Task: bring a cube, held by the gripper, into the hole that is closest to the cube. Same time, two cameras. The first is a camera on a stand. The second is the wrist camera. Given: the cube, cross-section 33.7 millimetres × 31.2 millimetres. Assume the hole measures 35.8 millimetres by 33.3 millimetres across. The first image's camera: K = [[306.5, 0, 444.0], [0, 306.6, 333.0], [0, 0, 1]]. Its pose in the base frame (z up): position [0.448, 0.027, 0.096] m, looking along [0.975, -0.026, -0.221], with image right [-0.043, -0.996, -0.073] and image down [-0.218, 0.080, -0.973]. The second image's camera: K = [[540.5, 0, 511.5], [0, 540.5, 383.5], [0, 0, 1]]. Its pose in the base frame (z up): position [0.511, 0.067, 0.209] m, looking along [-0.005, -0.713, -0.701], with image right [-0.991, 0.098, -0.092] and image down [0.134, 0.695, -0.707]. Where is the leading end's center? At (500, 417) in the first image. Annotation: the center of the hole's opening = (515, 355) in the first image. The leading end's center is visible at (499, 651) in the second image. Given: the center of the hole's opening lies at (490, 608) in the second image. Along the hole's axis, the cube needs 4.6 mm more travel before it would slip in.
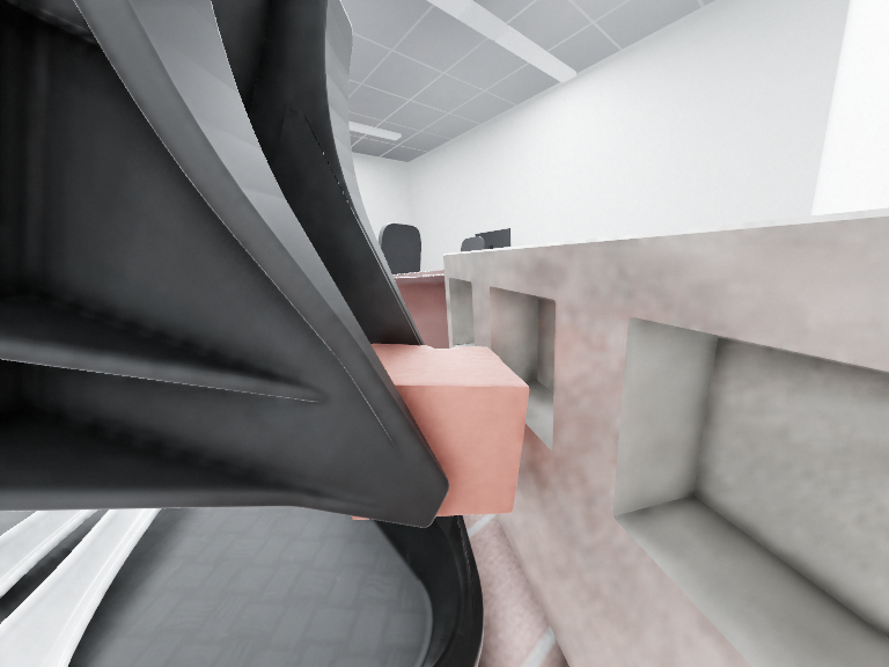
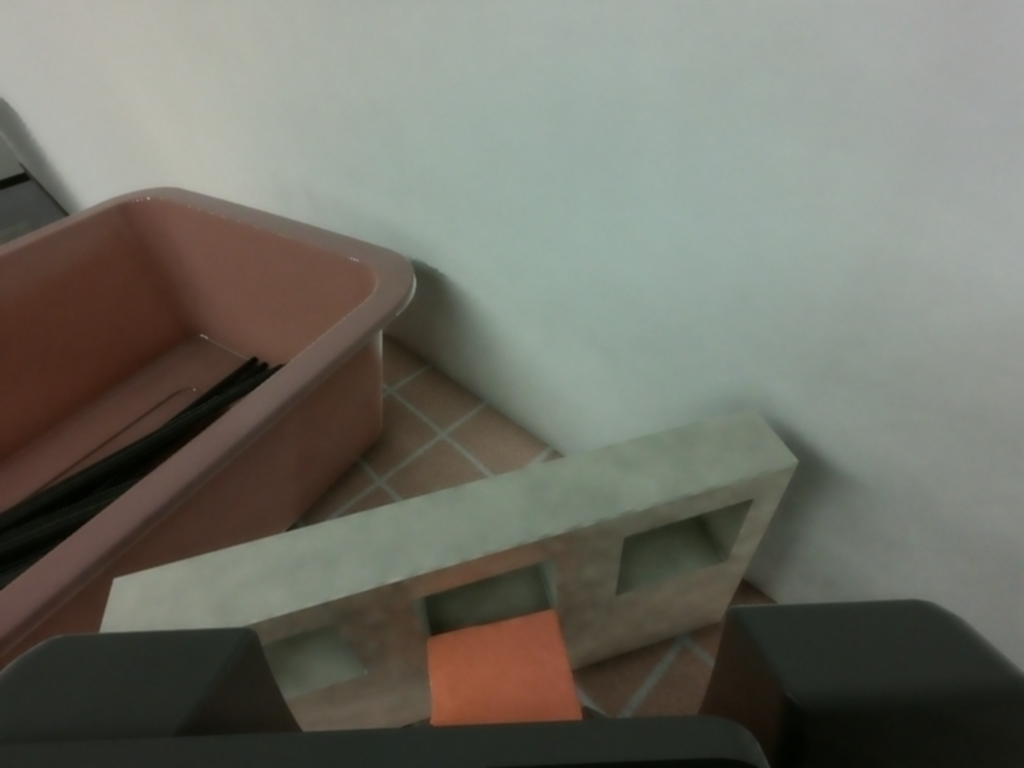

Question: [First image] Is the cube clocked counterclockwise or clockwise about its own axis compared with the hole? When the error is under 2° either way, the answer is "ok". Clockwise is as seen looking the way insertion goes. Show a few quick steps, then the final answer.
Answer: Across its leading end, its midline runs from (494, 468) to (506, 362)
Matched to the hole, that would run from (494, 467) to (506, 362)
So it's rolled about 1° counterclockwise
Answer: ok
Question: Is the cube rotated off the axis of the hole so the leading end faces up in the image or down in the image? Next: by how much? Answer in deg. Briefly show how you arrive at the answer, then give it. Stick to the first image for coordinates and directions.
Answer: Leading end at (500, 417)
20 mm back along its center line: (426, 417)
If it were straight, that would be at (427, 430)
The difference has a component of 13.2 px up in the image
At about 3.98 px/mm, that's 13.2 / 3.98 = 3.3 mm
Its rear end leans asin(3.3 / 20) = 9° that way, so its leading end points down in the image
Answer: Down, 9°
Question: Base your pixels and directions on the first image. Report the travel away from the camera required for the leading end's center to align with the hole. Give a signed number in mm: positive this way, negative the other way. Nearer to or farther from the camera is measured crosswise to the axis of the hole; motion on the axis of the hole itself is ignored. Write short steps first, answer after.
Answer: The first image: leading end at (500, 417), hole at (515, 355)
The second image: leading end at (499, 651), hole at (490, 608)
Let g be the gap along the axis, d the offset away from the first image's camera, and s the offset downward in the first image
s ≈ 15.2 mm
In the first image it looks 6.7 mm out along the axis: 0.92 g + 0.4 d - 0.04 s = 6.7
In the second image it looks -0.5 mm across the axis (right is positive): -0.9 d + 0.43 s = -0.5
Solving: g = 4.5 mm, d = 7.8 mm
Answer: -7.8
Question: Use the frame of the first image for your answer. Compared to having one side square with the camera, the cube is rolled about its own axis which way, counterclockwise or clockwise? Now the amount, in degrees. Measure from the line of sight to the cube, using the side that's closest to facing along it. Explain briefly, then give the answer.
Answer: Across its leading end, its midline runs from (494, 468) to (506, 362)
Square to the camera, that would run from (503, 480) to (497, 360)
So it's rolled about 27° clockwise
Answer: Clockwise, 27°
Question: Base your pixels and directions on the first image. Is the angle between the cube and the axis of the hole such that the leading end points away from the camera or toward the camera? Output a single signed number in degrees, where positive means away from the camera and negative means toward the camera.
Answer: -1
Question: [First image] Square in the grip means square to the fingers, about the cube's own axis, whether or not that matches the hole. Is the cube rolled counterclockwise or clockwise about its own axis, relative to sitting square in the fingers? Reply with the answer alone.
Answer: Counterclockwise
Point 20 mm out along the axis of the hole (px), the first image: (440, 366)
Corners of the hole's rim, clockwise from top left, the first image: (489, 285), (555, 300), (552, 452), (492, 387)
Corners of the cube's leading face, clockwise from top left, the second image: (426, 635), (555, 606), (562, 665), (449, 691)
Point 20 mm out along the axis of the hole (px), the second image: (511, 690)
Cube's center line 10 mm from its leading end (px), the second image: (505, 688)
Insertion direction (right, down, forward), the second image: [-0.27, -0.66, 0.70]
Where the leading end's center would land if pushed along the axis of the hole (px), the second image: (495, 634)
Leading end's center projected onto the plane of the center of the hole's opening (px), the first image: (515, 414)
